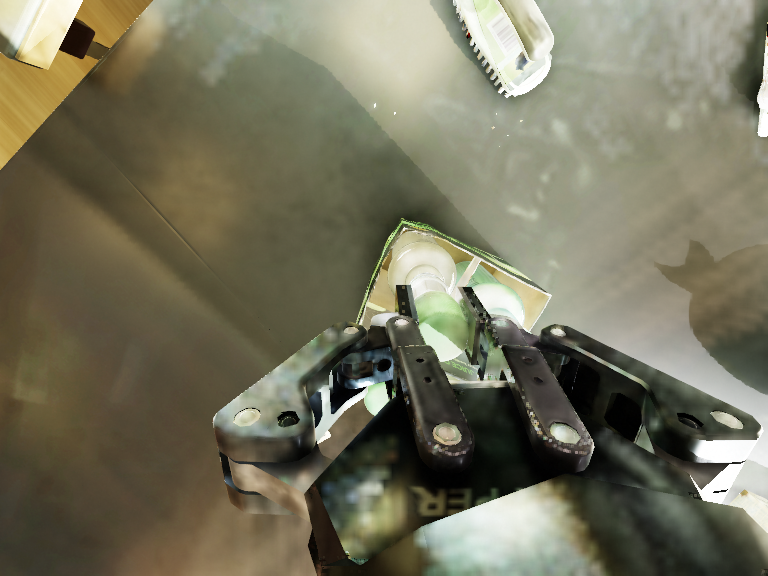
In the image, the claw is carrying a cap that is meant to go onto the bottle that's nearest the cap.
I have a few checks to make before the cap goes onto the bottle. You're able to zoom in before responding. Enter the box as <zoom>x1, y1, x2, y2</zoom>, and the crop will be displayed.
<zoom>390, 280, 490, 380</zoom>
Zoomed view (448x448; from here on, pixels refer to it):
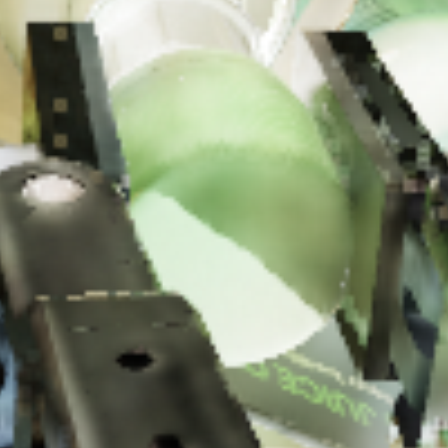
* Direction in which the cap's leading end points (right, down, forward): [-0.02, -0.39, 0.92]
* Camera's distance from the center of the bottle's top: 18.5 cm
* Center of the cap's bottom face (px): (195, 152)
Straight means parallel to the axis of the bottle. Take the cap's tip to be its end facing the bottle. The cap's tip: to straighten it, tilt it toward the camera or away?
Away, by 7°.
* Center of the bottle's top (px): (185, 124)
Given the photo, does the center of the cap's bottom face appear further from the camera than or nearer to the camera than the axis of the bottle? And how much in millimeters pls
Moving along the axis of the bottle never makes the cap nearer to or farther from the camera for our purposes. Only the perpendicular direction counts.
Nearer, 2 mm
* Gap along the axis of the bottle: 13 mm
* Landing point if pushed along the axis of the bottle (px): (183, 112)
